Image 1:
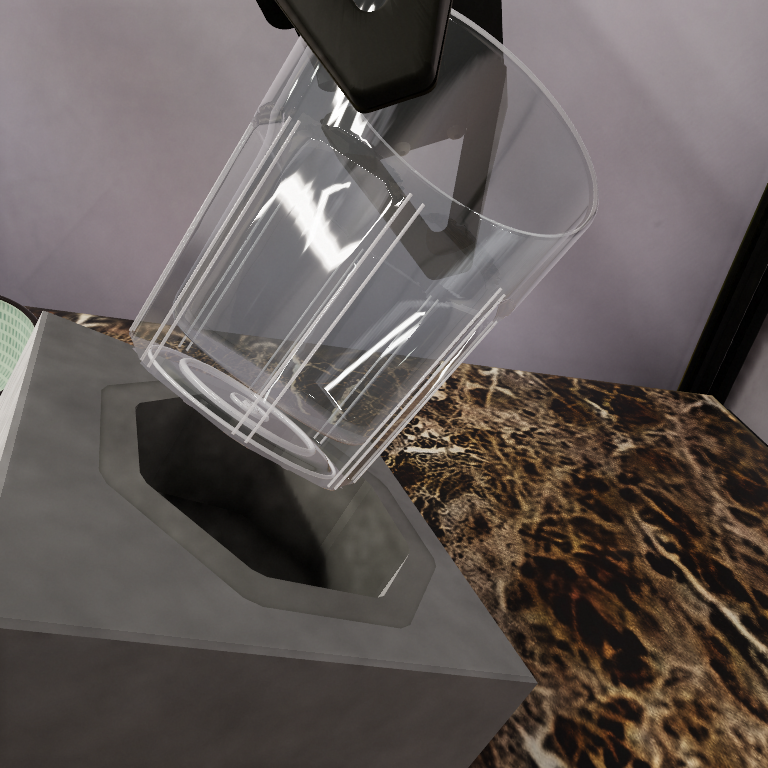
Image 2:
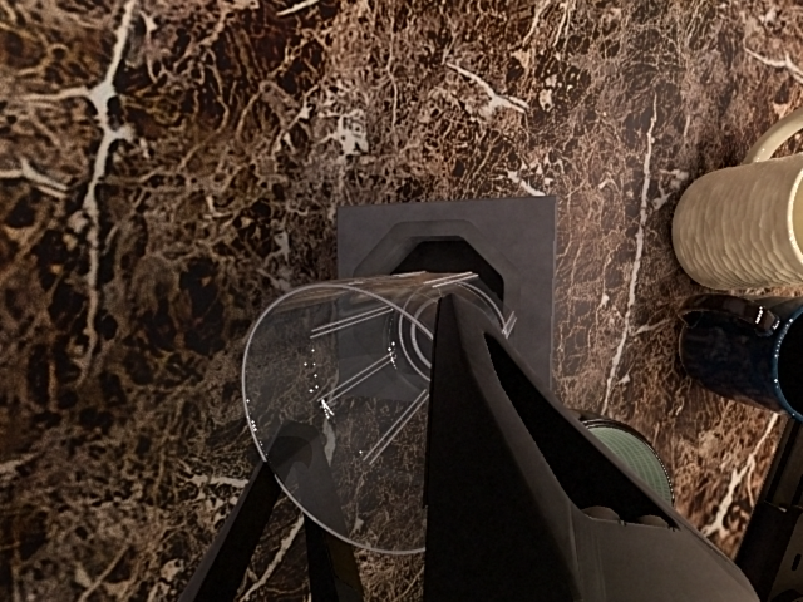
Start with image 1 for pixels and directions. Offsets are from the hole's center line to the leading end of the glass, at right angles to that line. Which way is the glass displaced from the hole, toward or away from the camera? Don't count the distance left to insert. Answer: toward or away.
away
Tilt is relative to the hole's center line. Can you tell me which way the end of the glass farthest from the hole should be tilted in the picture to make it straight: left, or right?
Left
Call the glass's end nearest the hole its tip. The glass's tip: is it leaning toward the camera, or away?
toward
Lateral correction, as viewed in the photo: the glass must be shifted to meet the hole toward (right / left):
Right
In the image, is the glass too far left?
Yes
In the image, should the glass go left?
No
